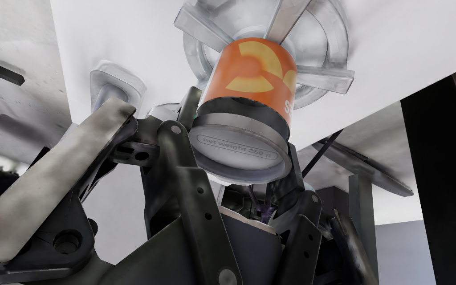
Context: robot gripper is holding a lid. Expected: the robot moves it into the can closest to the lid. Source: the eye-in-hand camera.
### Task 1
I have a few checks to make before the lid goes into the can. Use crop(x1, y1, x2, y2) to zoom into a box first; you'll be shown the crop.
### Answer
crop(170, 0, 370, 200)
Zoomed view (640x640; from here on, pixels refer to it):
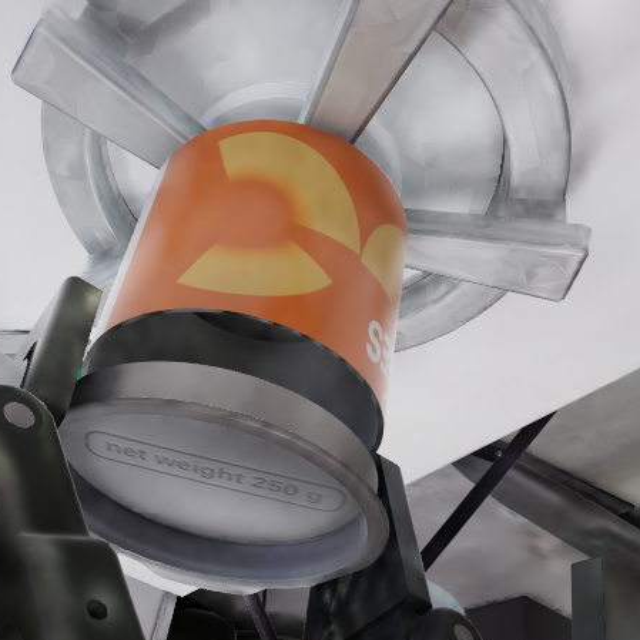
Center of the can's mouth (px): [228, 413]
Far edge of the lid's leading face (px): [193, 531]
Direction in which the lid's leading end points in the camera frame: [0.23, -0.84, 0.49]
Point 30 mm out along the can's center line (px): [196, 539]
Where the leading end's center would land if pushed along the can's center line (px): [232, 377]
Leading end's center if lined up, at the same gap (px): [206, 498]

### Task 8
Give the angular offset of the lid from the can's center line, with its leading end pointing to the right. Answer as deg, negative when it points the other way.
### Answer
0

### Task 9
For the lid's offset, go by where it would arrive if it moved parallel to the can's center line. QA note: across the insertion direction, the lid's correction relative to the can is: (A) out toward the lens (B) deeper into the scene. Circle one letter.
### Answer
B

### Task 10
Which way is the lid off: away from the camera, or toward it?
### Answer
toward

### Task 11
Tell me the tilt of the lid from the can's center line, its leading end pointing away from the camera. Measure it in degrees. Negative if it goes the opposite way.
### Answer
-1
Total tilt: 1°
